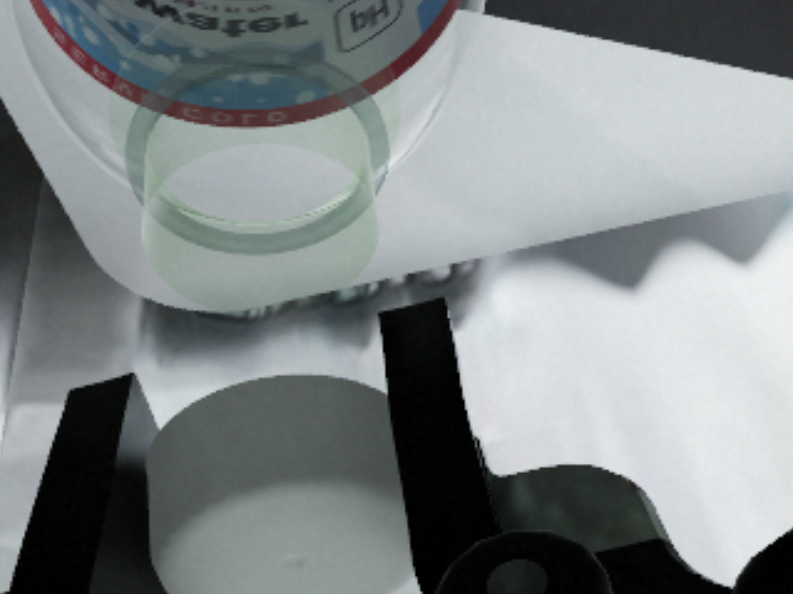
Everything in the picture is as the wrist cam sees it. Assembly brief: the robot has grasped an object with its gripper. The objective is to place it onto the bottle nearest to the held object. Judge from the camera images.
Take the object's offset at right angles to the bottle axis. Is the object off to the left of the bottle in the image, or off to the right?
It's off to the right.

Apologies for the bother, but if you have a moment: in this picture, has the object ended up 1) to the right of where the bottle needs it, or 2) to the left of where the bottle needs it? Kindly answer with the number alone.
1

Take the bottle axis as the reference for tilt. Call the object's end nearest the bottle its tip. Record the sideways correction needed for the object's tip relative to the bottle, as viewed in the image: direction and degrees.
Right, 3°

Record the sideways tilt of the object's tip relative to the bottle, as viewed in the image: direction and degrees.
Left, 3°

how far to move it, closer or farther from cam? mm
closer, 17 mm

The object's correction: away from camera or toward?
Toward the camera.

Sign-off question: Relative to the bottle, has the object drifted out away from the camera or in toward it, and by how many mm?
Out away from the camera, 17 mm
